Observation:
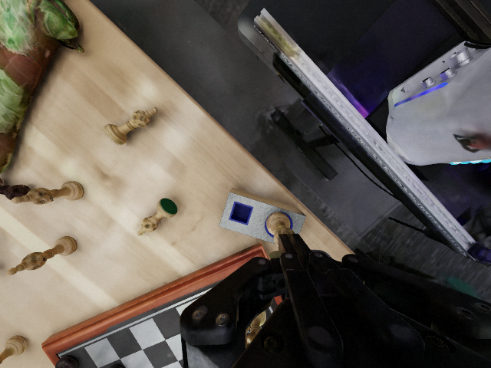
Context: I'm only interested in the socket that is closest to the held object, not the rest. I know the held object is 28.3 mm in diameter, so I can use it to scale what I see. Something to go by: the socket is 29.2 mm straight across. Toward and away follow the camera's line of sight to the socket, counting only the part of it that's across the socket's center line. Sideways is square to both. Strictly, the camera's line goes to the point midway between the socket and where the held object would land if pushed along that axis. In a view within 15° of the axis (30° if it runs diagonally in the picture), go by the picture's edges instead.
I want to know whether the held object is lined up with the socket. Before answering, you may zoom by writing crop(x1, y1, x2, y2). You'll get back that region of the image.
crop(220, 170, 320, 270)
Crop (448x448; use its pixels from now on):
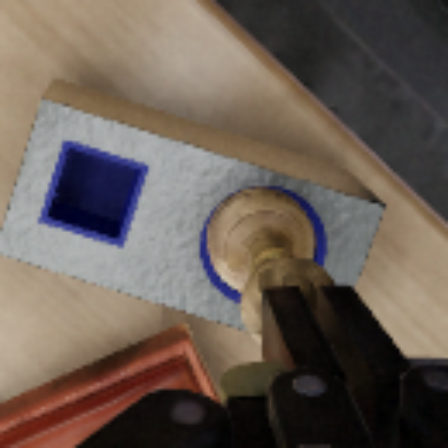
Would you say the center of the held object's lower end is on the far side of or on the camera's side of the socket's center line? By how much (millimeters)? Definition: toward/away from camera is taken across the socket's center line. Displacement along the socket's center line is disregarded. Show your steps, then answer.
Leading end at (258, 236), socket at (263, 246)
Gap along the axis ≈ 1.5 mm
Pushed straight in, it lands at (257, 234)
Its miss has a component of 14.0 px towards the camera
Scale that way ≈ 3.52 px/mm
Offset = 14.0 / 3.52 = 4.0 mm
So: camera's side, 4.0 mm
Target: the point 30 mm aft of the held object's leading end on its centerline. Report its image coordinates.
(279, 281)
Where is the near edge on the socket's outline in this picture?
(240, 200)
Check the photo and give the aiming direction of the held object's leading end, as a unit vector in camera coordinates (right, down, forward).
[0.01, -0.14, 0.99]
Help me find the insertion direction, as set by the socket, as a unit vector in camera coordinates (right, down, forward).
[0.02, -0.12, 0.99]
